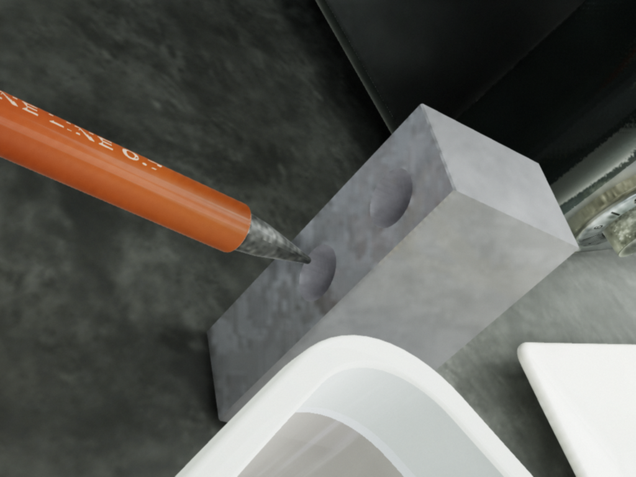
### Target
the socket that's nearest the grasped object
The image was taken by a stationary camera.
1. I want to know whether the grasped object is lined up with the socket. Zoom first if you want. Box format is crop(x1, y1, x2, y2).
crop(200, 160, 390, 350)
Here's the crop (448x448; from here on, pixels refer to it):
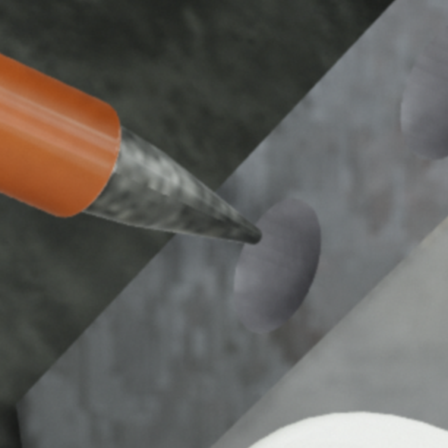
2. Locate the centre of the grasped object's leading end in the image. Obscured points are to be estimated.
(259, 238)
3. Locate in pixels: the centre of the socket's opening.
(276, 265)
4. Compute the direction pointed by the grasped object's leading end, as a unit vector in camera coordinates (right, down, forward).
[0.75, 0.35, 0.56]
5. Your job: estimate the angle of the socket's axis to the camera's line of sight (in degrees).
57°
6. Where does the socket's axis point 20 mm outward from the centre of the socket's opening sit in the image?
(114, 205)
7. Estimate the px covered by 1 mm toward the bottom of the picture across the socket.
9.9
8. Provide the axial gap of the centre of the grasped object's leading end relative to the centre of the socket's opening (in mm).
1 mm
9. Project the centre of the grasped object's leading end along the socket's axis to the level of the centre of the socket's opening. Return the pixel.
(267, 241)
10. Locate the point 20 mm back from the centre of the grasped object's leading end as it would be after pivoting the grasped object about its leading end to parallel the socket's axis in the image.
(97, 178)
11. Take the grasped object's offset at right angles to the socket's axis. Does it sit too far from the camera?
Yes.
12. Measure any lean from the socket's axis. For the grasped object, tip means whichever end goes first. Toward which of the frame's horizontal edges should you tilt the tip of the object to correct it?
Toward the top edge
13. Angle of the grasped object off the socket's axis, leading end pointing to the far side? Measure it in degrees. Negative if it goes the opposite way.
1
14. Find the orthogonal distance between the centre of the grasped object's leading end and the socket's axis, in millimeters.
4 mm
